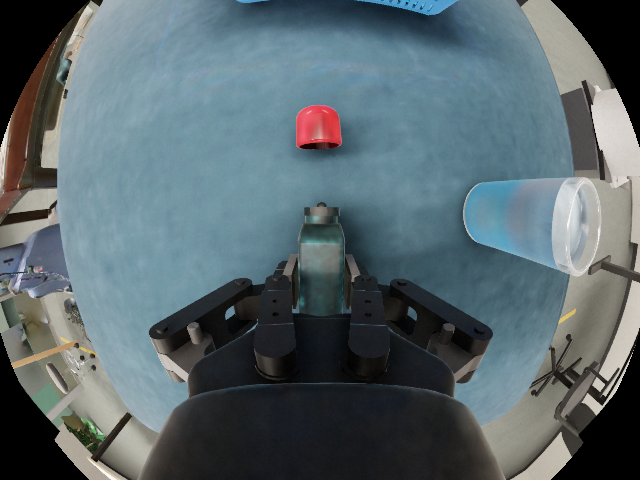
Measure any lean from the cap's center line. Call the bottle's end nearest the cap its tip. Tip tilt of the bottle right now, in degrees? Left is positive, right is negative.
-3°
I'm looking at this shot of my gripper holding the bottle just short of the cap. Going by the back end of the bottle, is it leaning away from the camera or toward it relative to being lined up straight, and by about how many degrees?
Toward the camera, 7°
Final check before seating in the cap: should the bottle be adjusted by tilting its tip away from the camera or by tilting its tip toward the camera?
It should be adjusted by tilting its tip 7° toward the camera.
